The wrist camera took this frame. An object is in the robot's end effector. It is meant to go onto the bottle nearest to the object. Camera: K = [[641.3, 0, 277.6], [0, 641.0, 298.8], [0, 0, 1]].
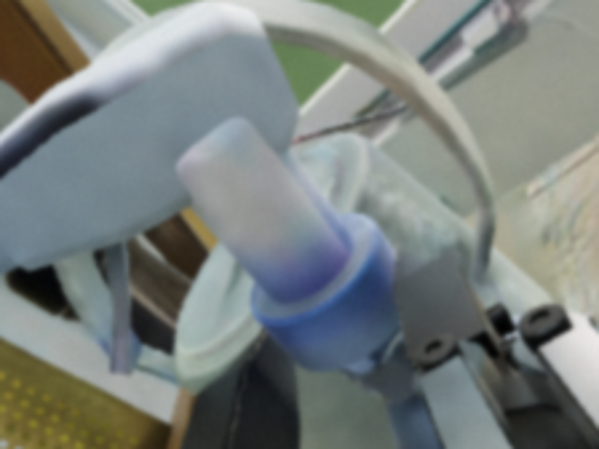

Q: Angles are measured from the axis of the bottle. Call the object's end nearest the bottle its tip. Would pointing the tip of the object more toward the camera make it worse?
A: No
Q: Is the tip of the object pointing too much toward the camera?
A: No
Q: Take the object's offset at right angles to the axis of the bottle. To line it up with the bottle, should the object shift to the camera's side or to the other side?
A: the other side
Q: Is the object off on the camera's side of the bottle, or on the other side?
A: the camera's side
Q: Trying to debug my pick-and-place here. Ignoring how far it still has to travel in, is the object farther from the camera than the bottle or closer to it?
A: Closer
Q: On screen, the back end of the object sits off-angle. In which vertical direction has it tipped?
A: Up
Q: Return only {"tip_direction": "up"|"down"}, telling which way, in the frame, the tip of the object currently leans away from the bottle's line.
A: {"tip_direction": "down"}
